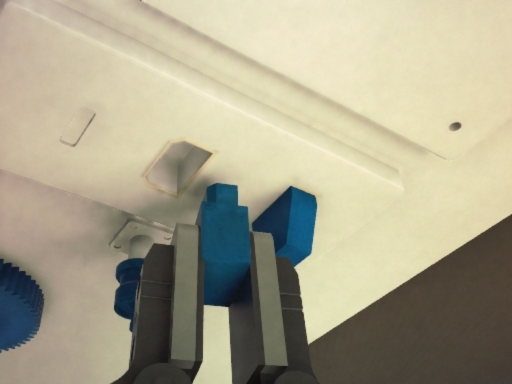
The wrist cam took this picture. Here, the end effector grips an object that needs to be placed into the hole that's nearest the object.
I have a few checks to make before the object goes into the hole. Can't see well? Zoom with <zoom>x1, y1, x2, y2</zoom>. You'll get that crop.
<zoom>130, 120, 340, 330</zoom>
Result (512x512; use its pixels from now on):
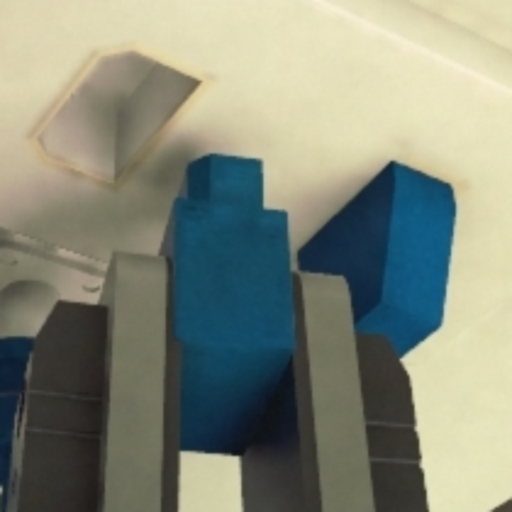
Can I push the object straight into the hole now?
No. Twist the object 19 degrees clockwise, as seen from its rear end. Shift the object 11.0 mm left and 6.9 mm to the near side. Then guide it straight in.
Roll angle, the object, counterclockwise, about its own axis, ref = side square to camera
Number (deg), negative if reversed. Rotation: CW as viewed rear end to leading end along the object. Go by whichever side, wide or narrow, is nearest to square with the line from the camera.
-13
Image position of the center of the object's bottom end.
[211, 202]
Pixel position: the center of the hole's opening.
[112, 117]
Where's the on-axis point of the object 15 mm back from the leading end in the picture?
[212, 312]
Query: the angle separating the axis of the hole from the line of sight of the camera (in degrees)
48
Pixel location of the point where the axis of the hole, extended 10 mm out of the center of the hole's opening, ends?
[110, 187]
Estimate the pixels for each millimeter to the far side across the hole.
6.1
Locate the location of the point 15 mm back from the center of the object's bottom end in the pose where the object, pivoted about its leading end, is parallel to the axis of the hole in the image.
[214, 312]
